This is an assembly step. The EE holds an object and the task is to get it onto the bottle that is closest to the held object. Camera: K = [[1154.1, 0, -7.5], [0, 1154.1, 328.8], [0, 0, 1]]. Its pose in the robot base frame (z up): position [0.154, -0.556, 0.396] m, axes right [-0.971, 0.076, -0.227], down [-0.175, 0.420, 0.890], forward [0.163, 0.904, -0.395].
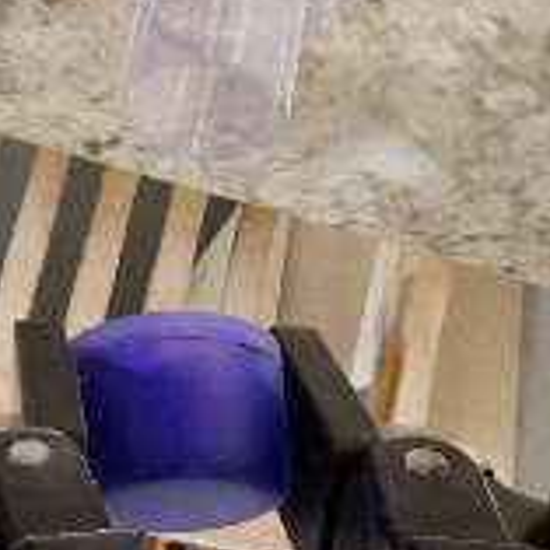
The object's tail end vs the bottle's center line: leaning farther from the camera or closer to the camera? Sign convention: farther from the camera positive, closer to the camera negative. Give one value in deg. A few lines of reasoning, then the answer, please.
If it were straight, the object would be seen about 66° from end-on
It's seen about 66° from end-on
Its tail end leans 66 - 66 = 0°
Final answer: 0
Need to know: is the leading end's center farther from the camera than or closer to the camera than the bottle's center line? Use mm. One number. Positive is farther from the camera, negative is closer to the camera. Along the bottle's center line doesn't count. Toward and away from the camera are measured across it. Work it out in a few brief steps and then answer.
Leading end at (166, 357), bottle at (200, 112)
Gap along the axis ≈ 35.9 mm
Pushed straight on, it lands at (205, 148)
Its miss has a component of 34.9 px farther from the camera
Scale that way ≈ 3.87 px/mm
Offset = 34.9 / 3.87 = 9.0 mm
Final answer: +9.0
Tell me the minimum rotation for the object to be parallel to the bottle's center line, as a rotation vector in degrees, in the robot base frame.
[0, 13, 0]
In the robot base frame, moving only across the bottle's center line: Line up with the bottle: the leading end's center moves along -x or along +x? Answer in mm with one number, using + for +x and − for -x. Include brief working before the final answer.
Move right ≈ -1.7 mm, along [-1.00, 0.02, 0.00]
Move farther from the camera ≈ -9.0 mm, along [0.02, 1.00, 0.00]
x: -1.7 × -1.0 + -9.0 × 0.02 = 1.5 mm
Final answer: +1.5
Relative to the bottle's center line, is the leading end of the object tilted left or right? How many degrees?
13° left
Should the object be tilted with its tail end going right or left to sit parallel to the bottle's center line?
left
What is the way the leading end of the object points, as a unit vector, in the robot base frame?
[0.23, 0.01, -0.97]
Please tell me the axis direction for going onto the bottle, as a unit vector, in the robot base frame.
[0.00, 0.00, -1.00]
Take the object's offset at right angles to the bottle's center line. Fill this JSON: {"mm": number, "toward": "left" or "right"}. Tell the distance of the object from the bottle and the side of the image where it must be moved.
{"mm": 1.7, "toward": "left"}
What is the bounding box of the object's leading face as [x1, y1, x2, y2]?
[56, 309, 279, 398]
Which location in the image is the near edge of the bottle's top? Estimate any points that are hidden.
(210, 57)
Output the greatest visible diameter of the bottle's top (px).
174
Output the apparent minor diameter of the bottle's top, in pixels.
102
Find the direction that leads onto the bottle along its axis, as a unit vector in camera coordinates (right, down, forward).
[0.23, -0.89, 0.39]
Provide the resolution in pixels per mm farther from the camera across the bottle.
4.1
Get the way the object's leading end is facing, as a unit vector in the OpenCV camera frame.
[0.00, -0.90, 0.43]
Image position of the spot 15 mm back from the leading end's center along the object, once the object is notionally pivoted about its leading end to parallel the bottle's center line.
(148, 456)
